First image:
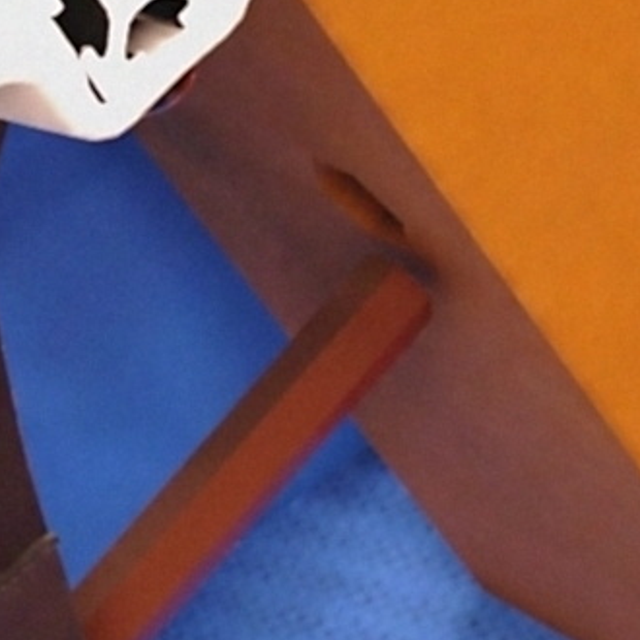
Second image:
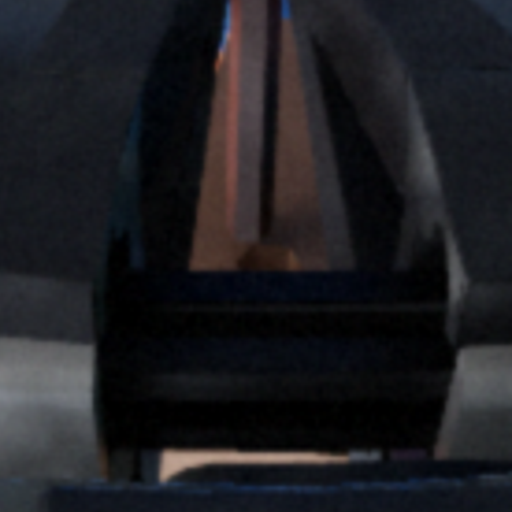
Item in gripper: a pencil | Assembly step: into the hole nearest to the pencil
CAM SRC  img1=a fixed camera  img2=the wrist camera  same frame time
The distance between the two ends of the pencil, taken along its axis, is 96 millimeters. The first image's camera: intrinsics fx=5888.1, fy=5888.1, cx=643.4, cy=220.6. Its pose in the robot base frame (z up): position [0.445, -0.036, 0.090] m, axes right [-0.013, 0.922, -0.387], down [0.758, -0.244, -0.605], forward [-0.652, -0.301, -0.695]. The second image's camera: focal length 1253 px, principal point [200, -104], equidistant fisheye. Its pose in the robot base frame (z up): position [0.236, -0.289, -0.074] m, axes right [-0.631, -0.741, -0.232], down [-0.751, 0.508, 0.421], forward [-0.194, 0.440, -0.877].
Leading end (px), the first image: [403, 282]
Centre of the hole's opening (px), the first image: [360, 204]
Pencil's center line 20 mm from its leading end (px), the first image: [232, 475]
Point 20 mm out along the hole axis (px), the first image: [190, 399]
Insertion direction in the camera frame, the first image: [0.62, -0.73, 0.29]
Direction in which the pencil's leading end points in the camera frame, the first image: [0.62, -0.72, 0.31]
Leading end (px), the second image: [248, 230]
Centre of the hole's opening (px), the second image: [268, 266]
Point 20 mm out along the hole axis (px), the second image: [276, 161]
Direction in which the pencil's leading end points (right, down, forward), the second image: [-0.01, 0.89, 0.45]
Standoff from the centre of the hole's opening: 2.3 mm
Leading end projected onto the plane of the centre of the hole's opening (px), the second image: [248, 241]
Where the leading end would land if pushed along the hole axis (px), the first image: [422, 259]
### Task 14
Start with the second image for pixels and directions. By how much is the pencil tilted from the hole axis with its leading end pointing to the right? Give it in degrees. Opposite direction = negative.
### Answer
1
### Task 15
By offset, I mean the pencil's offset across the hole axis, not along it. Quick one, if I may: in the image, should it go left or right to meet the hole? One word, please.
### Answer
right
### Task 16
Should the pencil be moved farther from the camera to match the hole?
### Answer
No
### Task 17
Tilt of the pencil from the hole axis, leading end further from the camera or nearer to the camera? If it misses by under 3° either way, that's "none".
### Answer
none
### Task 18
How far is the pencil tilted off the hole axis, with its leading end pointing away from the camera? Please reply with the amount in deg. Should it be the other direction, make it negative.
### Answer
1
